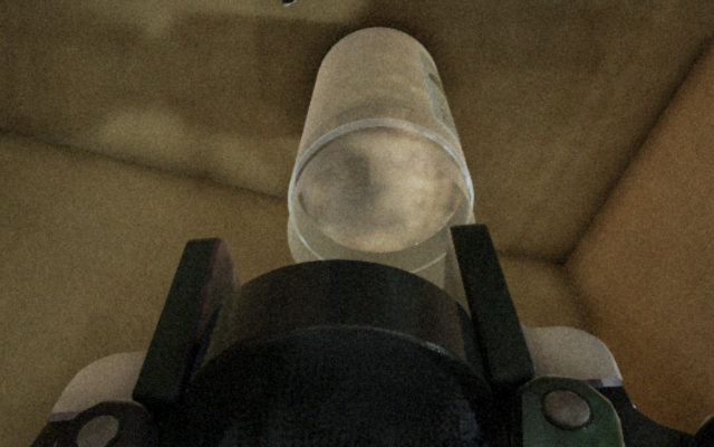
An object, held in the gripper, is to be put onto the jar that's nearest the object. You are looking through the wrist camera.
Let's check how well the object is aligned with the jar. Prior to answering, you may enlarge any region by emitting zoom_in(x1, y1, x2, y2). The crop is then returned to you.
zoom_in(140, 17, 570, 447)
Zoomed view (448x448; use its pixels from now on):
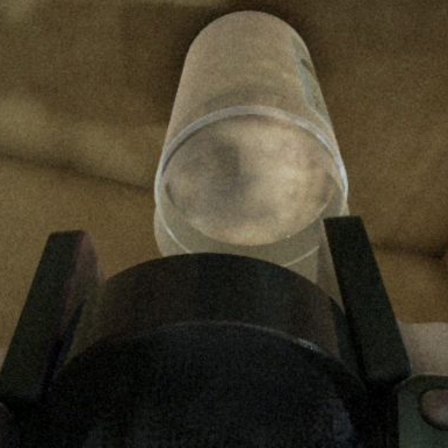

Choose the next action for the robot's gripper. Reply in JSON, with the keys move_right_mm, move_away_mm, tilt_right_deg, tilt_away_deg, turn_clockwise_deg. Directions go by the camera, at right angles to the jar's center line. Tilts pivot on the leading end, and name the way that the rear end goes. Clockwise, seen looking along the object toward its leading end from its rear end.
{"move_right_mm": 7.1, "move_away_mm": -1.6, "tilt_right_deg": 0, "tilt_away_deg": -1, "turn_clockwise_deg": 0}

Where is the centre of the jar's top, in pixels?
x=251, y=231

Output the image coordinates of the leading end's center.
x=210, y=361

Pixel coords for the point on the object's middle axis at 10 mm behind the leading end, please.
x=208, y=418

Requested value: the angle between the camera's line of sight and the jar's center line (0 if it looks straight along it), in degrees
37°

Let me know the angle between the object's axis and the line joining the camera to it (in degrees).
51°

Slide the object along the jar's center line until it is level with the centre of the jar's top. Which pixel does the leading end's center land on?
x=215, y=238

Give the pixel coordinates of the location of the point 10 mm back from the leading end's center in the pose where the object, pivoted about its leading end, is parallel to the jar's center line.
x=208, y=417
